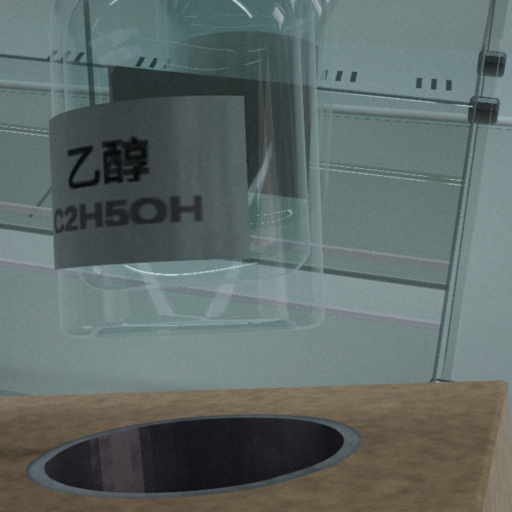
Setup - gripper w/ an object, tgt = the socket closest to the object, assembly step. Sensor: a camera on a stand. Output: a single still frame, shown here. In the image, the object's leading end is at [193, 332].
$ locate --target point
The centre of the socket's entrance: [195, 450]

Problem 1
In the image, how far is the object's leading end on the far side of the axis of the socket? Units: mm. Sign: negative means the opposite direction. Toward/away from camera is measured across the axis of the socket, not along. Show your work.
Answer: Leading end at [193, 332], socket at [195, 450]
Gap along the axis ≈ 15.3 mm
Pushed straight in, it lands at [201, 424]
Its miss has a component of 25.6 px away from the camera
Scale that way ≈ 1.39 px/mm
Offset = 25.6 / 1.39 = 18.4 mm
So: 18.4
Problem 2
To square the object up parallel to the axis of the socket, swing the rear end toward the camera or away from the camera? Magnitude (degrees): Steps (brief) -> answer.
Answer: If it were straight, the object would be seen about 82° from end-on
It's seen about 89° from end-on
Its rear end leans 89 - 82 = 7° away from the camera, so its leading end points toward the camera
So: Toward, 7°
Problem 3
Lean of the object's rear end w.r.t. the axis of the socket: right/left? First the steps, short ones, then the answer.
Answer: Leading end at [193, 332]
50 mm back along its center line: [182, 30]
If it were straight, that would be at [165, 24]
The difference has a component of 16.1 px right
At about 6.15 px/mm, that's 16.1 / 6.15 = 2.6 mm
Its rear end leans asin(2.6 / 50) = 3° that way, so its leading end points left
So: Right
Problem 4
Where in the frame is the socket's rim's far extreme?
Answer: [193, 419]
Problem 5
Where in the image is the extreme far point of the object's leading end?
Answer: [192, 330]
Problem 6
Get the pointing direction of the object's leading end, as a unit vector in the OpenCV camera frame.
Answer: [0.04, 1.00, -0.01]
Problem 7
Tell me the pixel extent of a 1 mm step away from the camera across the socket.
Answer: 1.5
